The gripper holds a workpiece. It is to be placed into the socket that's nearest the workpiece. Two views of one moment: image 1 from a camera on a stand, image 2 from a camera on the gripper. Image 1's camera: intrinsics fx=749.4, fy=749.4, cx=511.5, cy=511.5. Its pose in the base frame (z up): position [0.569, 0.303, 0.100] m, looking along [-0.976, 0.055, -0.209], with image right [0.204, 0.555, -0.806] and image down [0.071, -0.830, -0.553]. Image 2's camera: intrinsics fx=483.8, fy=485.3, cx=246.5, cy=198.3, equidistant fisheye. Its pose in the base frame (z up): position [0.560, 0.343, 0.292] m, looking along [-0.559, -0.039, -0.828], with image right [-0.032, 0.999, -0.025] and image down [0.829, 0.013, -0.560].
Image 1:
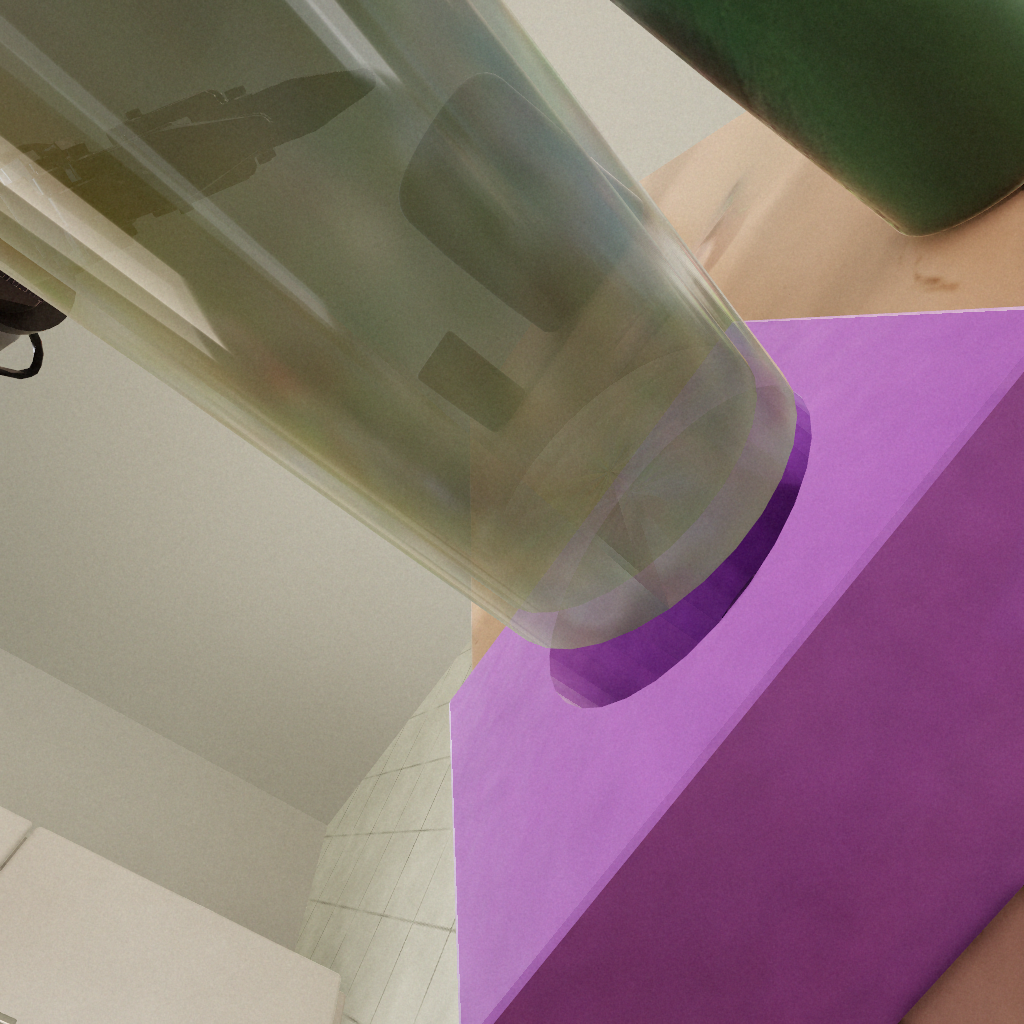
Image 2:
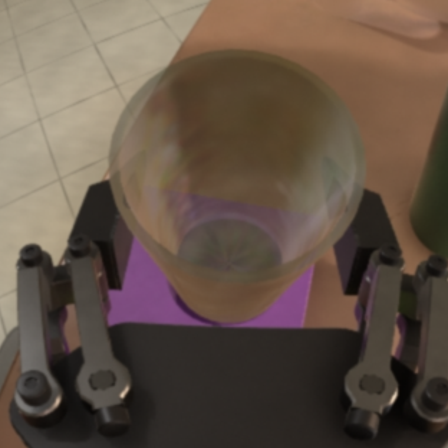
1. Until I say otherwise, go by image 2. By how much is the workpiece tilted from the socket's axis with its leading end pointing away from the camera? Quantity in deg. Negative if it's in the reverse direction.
13
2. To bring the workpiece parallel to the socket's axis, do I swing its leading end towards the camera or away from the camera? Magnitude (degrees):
Towards, 13 deg
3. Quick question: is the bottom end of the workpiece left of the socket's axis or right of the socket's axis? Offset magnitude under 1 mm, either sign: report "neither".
Right
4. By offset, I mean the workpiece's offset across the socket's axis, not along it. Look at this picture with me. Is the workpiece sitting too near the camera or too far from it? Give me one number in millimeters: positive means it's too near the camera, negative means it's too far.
+3.4 mm
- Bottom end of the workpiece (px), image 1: (630, 492)
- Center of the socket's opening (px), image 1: (662, 539)
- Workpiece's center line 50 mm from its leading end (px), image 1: (414, 283)
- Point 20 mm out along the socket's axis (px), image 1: (574, 476)
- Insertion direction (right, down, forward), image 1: [0.81, 0.55, 0.21]
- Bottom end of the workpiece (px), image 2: (229, 265)
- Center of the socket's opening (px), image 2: (225, 269)
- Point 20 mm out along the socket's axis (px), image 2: (222, 252)
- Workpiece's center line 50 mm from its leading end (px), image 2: (231, 239)
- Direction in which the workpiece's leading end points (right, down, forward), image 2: [-0.05, 0.36, 0.93]
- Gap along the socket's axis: 11.0 mm
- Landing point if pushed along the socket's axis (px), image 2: (230, 274)
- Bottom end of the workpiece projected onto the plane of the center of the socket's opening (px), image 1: (678, 527)
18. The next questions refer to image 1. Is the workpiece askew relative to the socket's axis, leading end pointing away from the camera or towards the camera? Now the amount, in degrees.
Away, 12 deg
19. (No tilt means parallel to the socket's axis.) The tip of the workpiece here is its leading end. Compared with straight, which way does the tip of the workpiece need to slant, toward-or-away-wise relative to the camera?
Toward the camera
